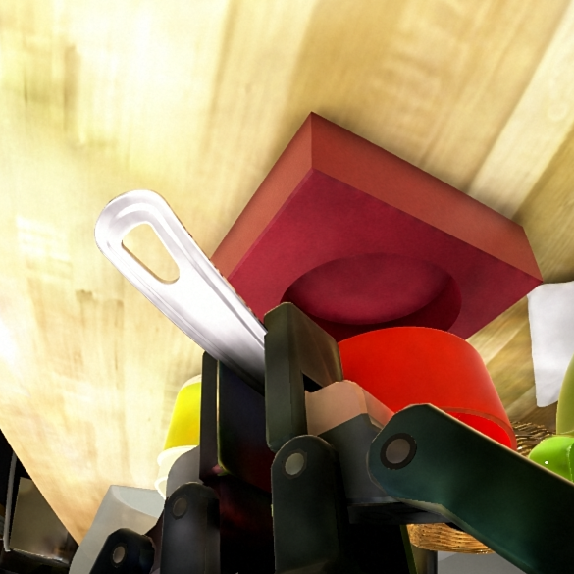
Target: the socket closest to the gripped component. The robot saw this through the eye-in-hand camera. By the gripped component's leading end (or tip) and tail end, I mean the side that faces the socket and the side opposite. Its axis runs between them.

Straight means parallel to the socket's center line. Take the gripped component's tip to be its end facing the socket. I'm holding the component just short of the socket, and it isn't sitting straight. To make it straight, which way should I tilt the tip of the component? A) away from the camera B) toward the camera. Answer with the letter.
B
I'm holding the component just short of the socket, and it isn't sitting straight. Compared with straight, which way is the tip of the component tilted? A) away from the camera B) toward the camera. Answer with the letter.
A
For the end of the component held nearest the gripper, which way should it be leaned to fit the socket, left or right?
left
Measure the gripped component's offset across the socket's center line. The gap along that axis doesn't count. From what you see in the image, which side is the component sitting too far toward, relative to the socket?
The right
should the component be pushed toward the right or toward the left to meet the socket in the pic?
toward the left
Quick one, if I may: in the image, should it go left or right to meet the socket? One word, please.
left
